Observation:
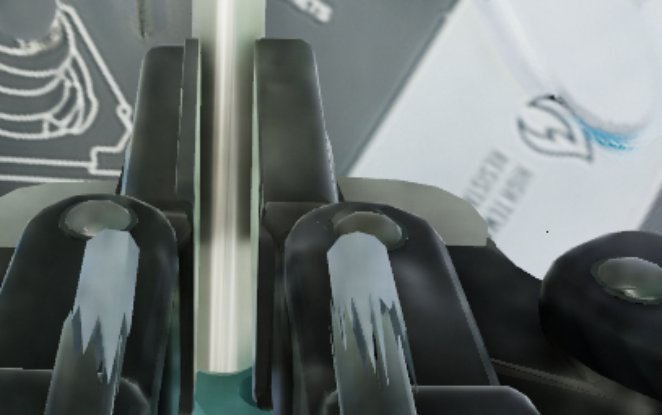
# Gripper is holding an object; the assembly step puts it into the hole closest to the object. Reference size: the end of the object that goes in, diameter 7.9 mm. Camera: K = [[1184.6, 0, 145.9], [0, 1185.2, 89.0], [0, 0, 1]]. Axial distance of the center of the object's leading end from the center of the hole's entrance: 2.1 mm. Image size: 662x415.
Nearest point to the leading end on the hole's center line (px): (280, 374)
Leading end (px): (220, 364)
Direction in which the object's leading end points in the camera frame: [-0.01, 0.99, 0.15]
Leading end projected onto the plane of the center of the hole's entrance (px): (220, 381)
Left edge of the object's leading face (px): (185, 363)
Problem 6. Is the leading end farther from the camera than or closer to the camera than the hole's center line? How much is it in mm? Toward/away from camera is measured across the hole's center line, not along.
Farther, 1.5 mm
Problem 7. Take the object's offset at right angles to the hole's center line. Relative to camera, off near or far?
Far
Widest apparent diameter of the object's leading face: 70 px
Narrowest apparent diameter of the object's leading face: 27 px
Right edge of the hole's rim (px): (322, 393)
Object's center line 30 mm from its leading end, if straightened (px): (225, 111)
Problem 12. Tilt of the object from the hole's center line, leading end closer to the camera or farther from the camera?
Closer
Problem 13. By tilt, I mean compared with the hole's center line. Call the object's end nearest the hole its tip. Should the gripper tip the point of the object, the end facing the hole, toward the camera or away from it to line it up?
Away from it
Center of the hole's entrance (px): (280, 391)
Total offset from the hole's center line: 7.0 mm
